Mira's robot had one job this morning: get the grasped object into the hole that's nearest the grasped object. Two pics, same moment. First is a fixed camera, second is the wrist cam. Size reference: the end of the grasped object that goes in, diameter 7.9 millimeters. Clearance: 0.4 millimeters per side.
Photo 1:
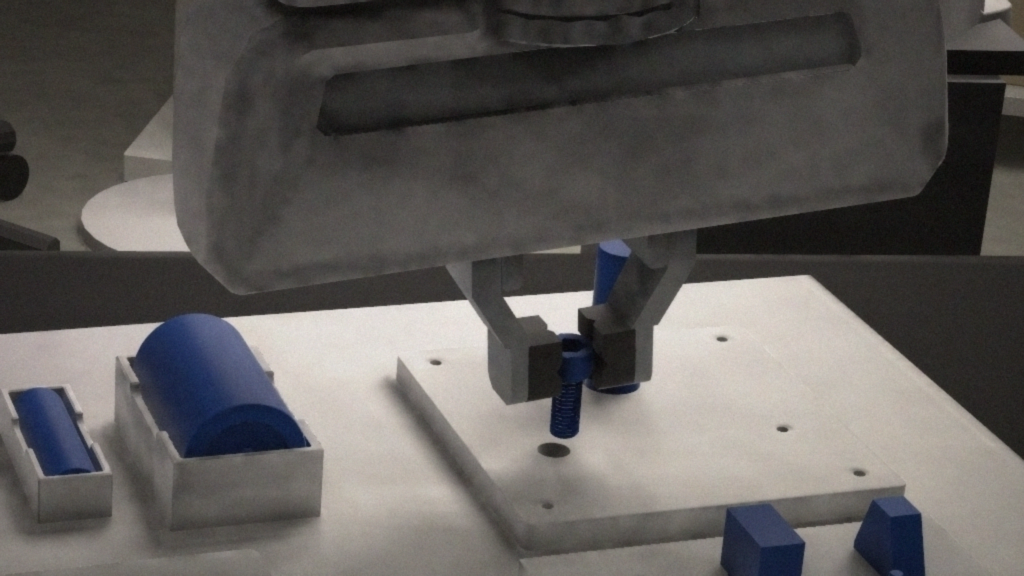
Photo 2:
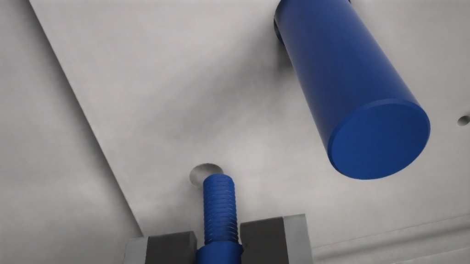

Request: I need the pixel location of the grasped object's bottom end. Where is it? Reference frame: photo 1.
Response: [564, 431]
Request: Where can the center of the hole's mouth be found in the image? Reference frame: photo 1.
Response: [553, 449]
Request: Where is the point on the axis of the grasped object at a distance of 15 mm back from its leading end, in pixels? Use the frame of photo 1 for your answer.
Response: [567, 385]
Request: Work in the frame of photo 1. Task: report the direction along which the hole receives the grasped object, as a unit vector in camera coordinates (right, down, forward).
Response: [-0.07, 0.92, 0.38]
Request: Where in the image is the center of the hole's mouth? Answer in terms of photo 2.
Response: [206, 176]
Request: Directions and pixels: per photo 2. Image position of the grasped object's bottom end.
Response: [218, 183]
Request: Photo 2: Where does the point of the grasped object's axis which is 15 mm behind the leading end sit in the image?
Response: [221, 235]
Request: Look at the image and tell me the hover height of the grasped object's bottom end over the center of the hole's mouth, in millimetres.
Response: 5
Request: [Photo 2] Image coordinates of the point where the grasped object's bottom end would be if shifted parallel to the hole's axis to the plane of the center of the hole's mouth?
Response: [217, 170]
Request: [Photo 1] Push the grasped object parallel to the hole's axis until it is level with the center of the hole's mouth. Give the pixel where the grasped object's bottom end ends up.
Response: [562, 446]
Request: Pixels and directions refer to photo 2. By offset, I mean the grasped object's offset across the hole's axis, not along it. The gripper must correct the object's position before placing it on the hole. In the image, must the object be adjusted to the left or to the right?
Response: To the left
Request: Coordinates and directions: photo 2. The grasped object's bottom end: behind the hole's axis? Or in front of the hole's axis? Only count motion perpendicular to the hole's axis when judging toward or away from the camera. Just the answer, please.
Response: In front
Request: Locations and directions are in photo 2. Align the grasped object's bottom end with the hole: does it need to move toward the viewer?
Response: No
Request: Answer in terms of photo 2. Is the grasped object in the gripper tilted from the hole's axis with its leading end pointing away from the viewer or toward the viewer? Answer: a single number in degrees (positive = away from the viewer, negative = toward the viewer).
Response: -9.4
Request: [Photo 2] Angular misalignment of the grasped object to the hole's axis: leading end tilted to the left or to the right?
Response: Right
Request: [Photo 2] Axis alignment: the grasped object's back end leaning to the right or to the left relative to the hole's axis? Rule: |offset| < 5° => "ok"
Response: ok
